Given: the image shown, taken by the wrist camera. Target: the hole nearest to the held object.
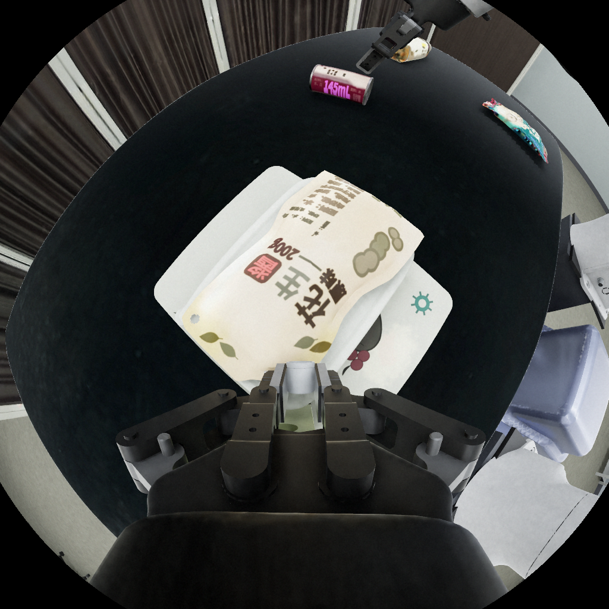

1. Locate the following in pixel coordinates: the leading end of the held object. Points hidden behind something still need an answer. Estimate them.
x=300, y=391
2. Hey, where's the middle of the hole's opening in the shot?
x=284, y=427
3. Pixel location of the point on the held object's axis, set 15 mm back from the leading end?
x=300, y=368
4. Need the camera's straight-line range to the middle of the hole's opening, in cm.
16.4 cm
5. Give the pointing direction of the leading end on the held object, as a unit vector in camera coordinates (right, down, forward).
[0.01, 0.99, -0.16]
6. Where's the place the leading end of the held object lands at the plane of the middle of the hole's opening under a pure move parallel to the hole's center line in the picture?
x=301, y=429
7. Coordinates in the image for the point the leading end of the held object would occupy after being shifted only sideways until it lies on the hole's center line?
x=283, y=390
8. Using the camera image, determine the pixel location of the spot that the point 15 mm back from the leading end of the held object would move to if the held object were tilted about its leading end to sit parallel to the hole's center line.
x=300, y=368
